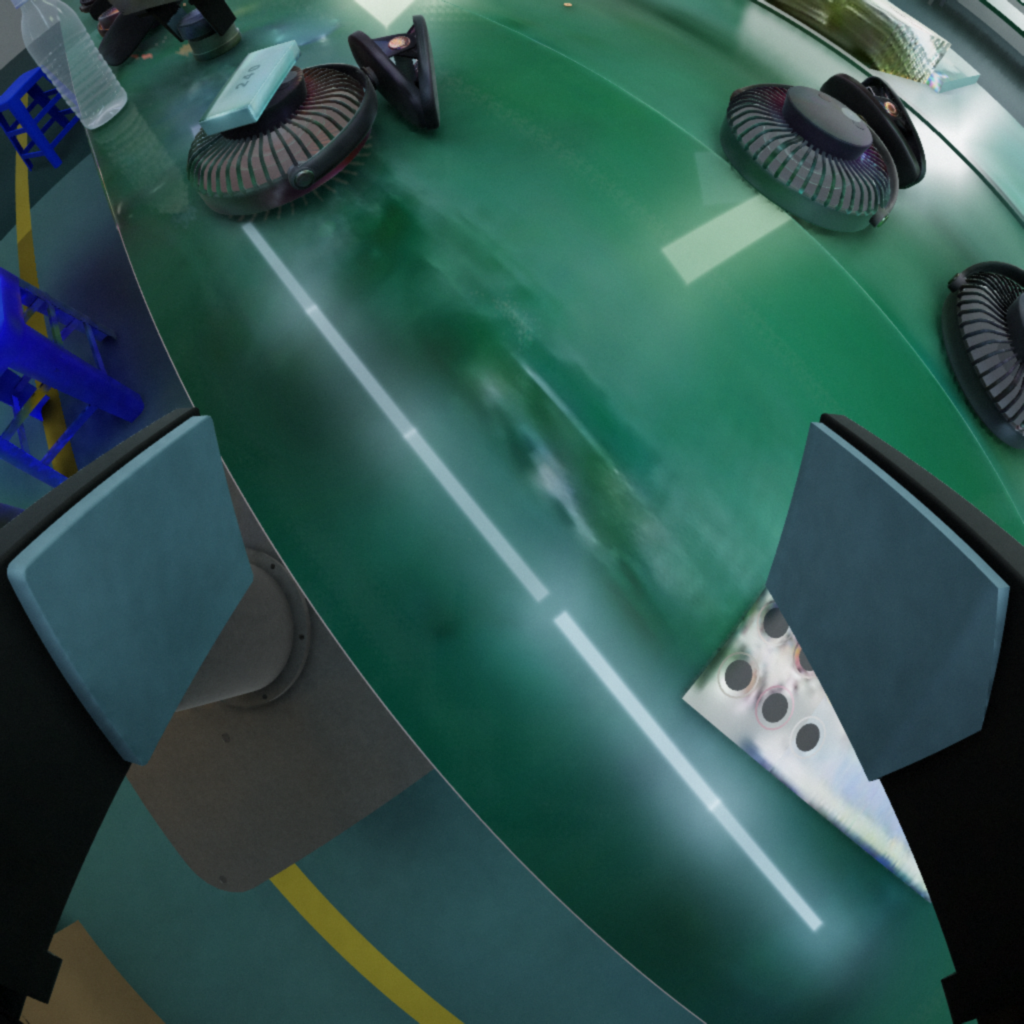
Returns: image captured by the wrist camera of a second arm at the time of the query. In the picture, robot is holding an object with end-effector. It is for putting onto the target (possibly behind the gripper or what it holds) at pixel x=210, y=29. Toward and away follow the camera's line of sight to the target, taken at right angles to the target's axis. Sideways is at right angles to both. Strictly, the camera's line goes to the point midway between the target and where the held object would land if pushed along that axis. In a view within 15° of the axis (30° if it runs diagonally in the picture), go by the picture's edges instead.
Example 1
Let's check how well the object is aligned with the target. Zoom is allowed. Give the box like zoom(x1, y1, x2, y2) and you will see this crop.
zoom(150, 0, 250, 100)
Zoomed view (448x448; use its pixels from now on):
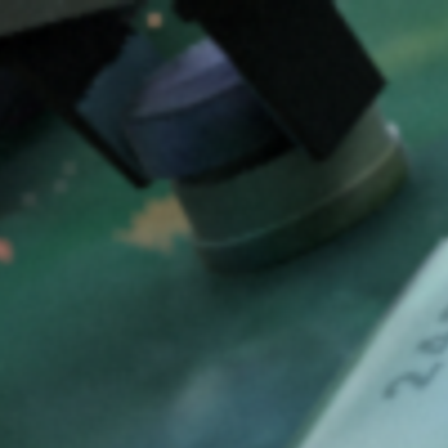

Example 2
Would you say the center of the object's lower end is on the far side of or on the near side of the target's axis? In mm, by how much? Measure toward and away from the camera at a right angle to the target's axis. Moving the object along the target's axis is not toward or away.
Hard to tell from this view: somewhere between 12.0 mm to the near side and 8.0 mm to the far side. A closer look or another angle would help.

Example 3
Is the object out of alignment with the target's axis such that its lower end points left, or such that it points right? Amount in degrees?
0°

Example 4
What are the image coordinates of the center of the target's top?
[268, 132]

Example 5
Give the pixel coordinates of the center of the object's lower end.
[251, 114]

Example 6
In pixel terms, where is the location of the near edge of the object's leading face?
[265, 144]

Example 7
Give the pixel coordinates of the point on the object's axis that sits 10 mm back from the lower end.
[238, 87]

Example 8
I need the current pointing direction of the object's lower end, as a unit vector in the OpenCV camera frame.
[-0.02, 0.16, 0.99]

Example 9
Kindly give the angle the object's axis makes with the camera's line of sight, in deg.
71

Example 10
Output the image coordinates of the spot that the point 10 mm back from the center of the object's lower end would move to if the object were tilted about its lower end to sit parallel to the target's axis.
[238, 86]

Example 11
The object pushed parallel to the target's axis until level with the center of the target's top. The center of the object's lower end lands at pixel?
[262, 137]
